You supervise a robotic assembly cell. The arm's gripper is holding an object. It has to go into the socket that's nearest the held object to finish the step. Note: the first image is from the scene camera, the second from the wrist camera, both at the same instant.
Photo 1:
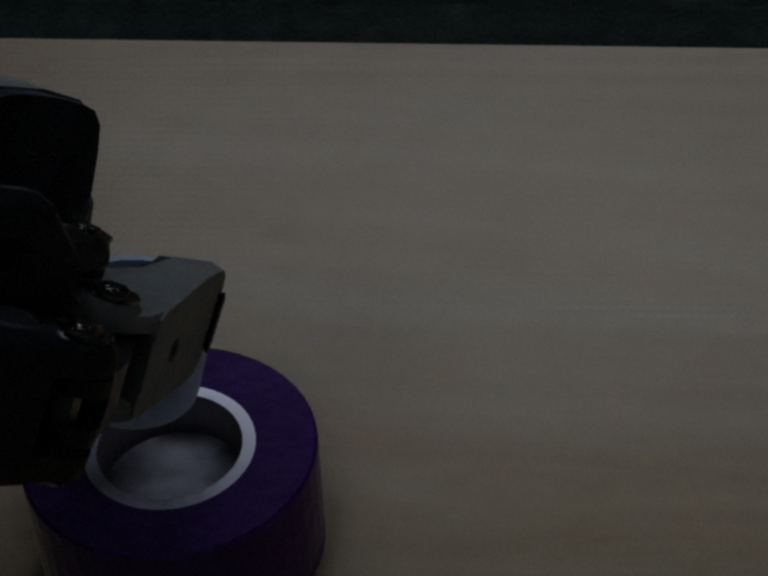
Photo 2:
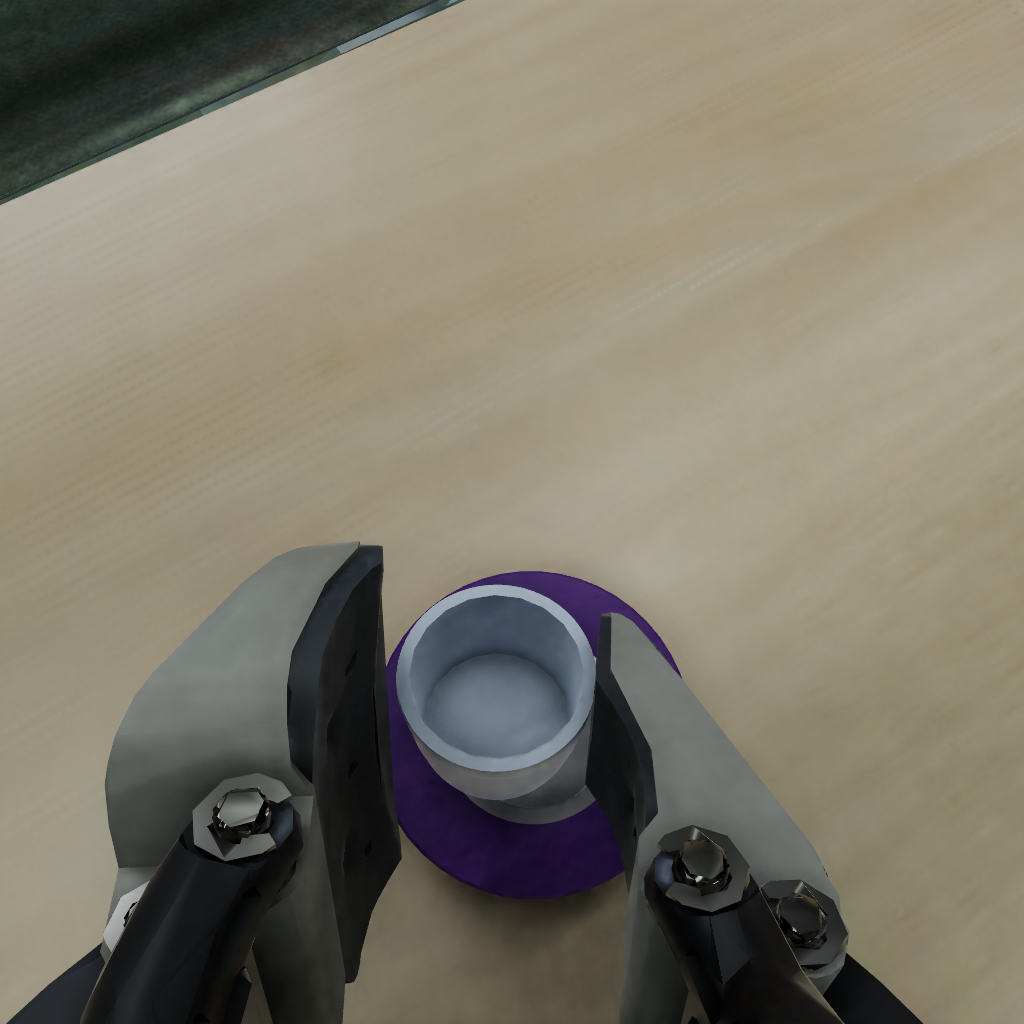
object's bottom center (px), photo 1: (131, 395)
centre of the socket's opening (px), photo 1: (169, 445)
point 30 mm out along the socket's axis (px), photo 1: (150, 330)
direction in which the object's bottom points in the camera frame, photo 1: [-0.10, 0.86, 0.50]
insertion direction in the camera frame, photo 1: [0.04, 0.76, 0.65]
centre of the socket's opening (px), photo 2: (532, 724)
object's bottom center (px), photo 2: (496, 726)
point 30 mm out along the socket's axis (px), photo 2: (540, 700)
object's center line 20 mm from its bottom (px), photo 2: (496, 679)
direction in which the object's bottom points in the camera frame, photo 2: [-0.01, 0.55, 0.83]
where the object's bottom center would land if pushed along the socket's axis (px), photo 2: (496, 733)
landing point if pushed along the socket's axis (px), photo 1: (139, 436)
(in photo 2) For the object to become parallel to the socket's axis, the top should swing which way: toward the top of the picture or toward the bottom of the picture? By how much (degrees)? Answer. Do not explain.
down, 13°
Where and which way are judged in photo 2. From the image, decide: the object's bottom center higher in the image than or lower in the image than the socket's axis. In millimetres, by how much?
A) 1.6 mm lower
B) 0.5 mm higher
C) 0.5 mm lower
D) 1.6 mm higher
A
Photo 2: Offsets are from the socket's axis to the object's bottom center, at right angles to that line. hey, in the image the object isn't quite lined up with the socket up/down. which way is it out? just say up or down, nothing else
down
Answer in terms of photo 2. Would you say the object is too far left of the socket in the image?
Yes
